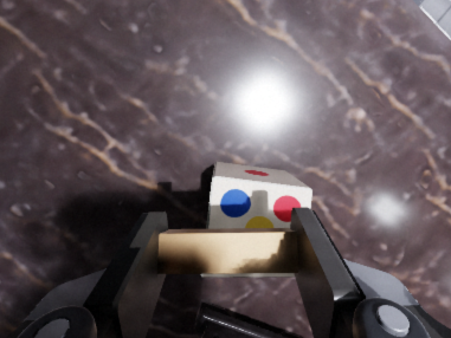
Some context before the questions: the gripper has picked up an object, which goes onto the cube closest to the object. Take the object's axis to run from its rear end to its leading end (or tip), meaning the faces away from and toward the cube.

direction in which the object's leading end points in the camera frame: [-0.08, 0.21, 0.97]
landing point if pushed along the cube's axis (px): (226, 212)
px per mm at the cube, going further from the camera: 1.8
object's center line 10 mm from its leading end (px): (229, 250)
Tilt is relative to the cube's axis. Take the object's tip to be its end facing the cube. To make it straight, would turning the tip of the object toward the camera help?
Yes
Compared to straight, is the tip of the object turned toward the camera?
No
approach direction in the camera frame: [-0.08, -0.10, 0.99]
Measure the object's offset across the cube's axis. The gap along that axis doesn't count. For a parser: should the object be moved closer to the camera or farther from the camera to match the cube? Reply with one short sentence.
It should be moved farther from the camera.
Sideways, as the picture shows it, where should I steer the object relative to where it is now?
Further right
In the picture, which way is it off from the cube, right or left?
left
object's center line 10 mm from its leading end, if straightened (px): (229, 260)
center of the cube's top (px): (257, 230)
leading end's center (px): (228, 246)
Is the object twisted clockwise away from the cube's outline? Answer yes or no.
No
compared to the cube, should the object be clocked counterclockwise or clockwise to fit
clockwise
